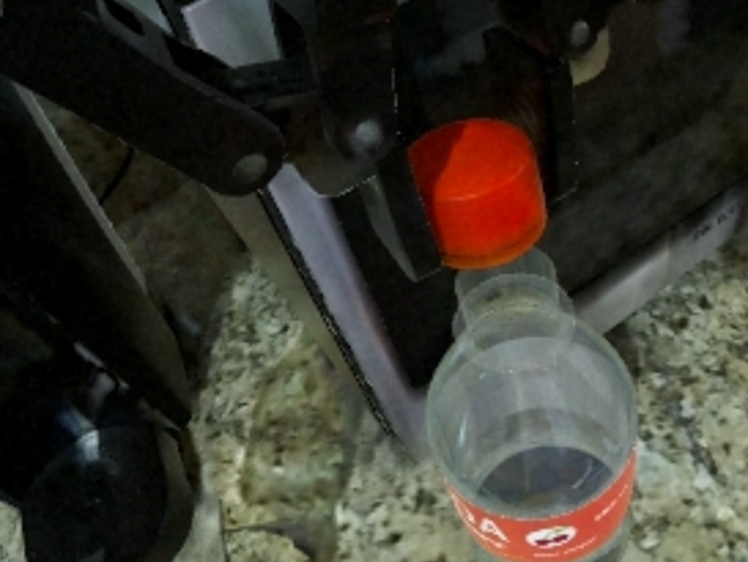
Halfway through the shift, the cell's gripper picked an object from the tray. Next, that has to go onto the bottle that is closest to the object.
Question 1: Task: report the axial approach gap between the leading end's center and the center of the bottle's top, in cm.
3.46 cm
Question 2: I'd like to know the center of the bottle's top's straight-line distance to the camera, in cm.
17.7 cm
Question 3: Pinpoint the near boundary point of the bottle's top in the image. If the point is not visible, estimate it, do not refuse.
(524, 368)
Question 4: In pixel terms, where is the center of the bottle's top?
(513, 318)
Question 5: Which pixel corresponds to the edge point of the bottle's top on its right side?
(573, 306)
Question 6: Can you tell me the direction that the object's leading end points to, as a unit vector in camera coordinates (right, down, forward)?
[0.25, 0.56, 0.79]
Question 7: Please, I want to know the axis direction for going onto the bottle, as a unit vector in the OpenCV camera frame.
[0.23, 0.53, 0.81]
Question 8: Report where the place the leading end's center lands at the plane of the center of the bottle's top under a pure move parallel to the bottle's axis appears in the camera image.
(502, 314)
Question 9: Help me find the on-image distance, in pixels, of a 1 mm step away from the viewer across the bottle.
2.9
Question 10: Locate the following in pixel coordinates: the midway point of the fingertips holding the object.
(475, 212)
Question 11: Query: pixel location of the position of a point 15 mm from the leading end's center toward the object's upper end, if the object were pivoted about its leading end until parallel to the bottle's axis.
(469, 172)
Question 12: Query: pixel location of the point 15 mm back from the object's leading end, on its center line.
(468, 171)
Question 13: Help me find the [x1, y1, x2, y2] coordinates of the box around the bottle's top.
[453, 272, 574, 369]
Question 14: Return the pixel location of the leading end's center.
(481, 221)
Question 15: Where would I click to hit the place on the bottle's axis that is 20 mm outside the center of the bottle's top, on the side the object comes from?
(503, 268)
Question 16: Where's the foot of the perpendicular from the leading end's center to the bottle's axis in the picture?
(494, 225)
